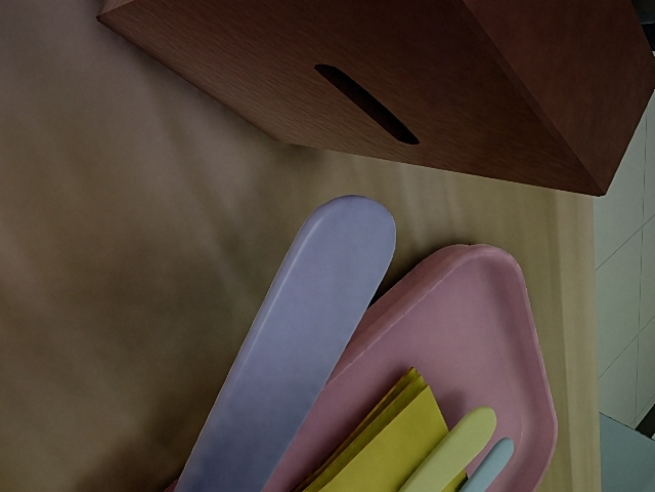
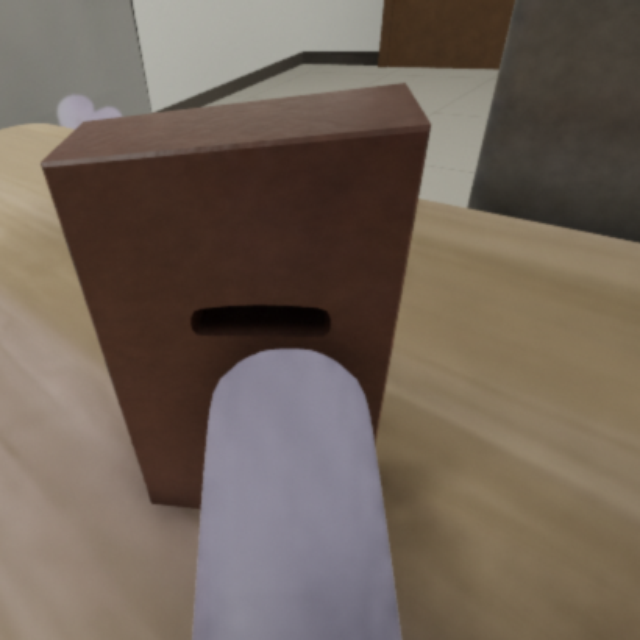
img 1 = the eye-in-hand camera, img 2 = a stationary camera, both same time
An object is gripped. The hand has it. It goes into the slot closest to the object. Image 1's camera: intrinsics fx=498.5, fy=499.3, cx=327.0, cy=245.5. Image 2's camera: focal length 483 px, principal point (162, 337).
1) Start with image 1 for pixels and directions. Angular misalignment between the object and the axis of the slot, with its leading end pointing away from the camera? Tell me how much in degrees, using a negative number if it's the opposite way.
-4
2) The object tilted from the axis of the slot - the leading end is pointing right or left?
right
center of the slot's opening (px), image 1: (372, 108)
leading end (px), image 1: (377, 202)
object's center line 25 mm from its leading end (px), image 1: (300, 338)
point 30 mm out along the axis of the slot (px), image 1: (289, 275)
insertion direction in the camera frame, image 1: [0.44, -0.90, 0.05]
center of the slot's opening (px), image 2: (258, 321)
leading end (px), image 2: (289, 352)
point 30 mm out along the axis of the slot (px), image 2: (242, 469)
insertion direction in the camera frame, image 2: [0.21, -0.64, 0.74]
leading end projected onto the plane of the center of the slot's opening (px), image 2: (291, 297)
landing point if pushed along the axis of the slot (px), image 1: (413, 127)
